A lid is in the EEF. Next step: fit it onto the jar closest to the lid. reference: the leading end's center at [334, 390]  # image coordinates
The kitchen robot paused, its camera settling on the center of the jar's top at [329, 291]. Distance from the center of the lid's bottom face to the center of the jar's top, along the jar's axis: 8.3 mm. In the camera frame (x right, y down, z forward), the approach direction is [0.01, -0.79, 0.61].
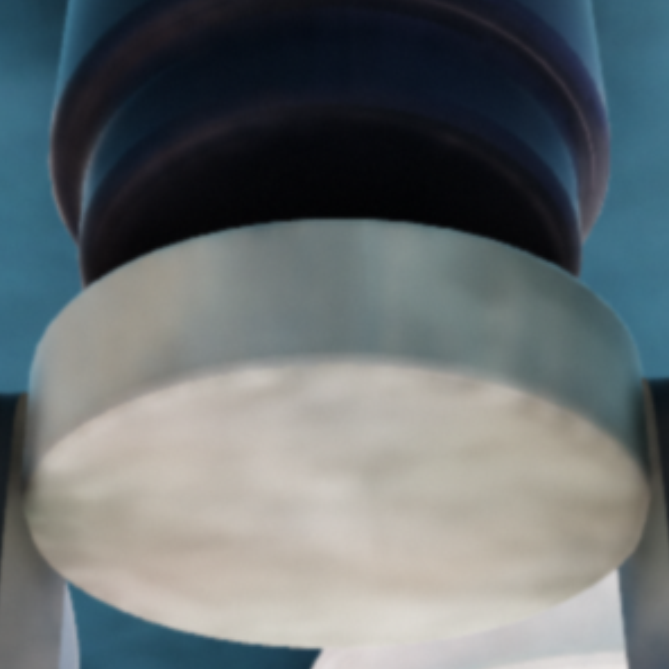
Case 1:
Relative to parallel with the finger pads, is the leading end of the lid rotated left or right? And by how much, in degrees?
0.3 deg right

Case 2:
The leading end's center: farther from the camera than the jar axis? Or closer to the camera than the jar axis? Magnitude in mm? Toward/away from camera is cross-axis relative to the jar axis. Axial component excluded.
0.4 mm farther

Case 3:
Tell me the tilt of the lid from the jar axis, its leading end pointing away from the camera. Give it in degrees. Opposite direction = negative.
-8.2

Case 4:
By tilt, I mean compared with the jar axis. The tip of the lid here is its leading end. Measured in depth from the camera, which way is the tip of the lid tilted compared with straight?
Toward the camera

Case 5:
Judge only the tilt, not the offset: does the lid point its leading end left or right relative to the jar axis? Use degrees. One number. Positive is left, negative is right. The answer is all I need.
0.2
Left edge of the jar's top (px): [78, 292]
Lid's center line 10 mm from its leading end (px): [336, 525]
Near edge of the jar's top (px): [328, 104]
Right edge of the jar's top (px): [581, 289]
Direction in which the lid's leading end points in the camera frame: [0.00, -0.87, 0.50]
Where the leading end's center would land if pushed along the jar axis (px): [334, 295]
